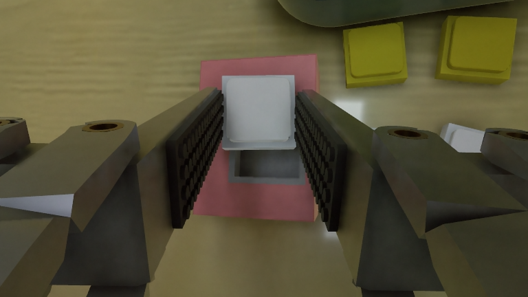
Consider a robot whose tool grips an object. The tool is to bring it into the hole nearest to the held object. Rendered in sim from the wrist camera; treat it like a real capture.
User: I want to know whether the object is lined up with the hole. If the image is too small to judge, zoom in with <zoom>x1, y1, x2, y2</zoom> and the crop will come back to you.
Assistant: <zoom>150, 0, 370, 220</zoom>
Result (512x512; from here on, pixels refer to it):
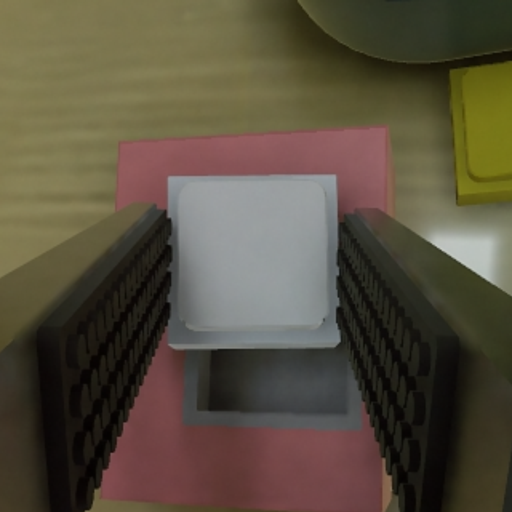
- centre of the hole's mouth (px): (272, 336)
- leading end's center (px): (253, 269)
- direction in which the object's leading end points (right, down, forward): [-0.01, 0.10, 0.99]
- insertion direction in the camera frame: [0.23, 0.10, 0.97]
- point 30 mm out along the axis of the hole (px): (233, 316)
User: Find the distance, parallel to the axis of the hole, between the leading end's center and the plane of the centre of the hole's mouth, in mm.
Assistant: Hard to tell when looking along the axis: about 10 to 26 mm. A look from the side would settle it.
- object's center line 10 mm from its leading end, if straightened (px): (240, 257)
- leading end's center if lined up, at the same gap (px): (256, 328)
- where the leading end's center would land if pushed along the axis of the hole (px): (269, 282)
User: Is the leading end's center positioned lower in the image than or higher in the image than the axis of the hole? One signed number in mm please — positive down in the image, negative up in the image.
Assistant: -11.7
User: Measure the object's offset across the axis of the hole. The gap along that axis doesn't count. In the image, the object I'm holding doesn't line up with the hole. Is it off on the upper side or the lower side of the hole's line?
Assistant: upper
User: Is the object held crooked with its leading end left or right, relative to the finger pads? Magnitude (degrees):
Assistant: 1° right
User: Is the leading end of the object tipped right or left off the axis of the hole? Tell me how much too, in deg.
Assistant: 13° left
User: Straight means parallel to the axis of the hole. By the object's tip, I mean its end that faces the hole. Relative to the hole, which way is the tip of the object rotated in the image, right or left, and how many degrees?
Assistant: Left, 13 degrees
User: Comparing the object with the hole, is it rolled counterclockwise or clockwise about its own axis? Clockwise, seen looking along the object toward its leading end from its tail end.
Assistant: counterclockwise
